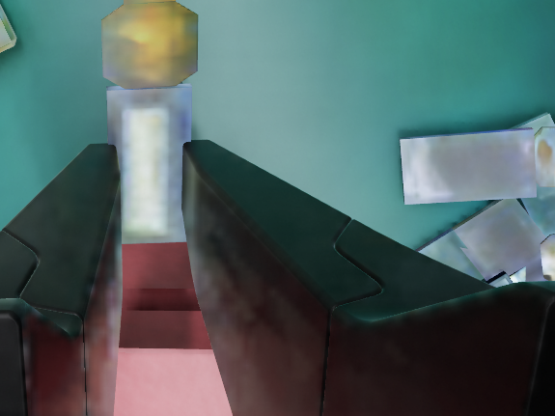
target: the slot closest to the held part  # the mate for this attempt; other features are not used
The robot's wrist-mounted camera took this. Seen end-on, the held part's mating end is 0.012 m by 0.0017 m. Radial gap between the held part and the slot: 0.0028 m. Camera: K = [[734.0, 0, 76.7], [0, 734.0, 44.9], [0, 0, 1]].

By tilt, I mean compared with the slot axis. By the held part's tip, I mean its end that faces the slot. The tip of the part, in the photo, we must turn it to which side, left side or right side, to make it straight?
right
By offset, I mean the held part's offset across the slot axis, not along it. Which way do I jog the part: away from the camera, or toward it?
away
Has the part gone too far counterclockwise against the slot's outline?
Yes
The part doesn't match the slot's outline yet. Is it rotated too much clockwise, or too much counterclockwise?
It's rotated too much counterclockwise.
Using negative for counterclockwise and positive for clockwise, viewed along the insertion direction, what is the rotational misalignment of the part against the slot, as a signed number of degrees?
-7°
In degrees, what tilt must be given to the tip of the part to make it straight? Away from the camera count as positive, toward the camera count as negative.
-10°
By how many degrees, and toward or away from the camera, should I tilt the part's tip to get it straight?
10 degrees, toward the camera.
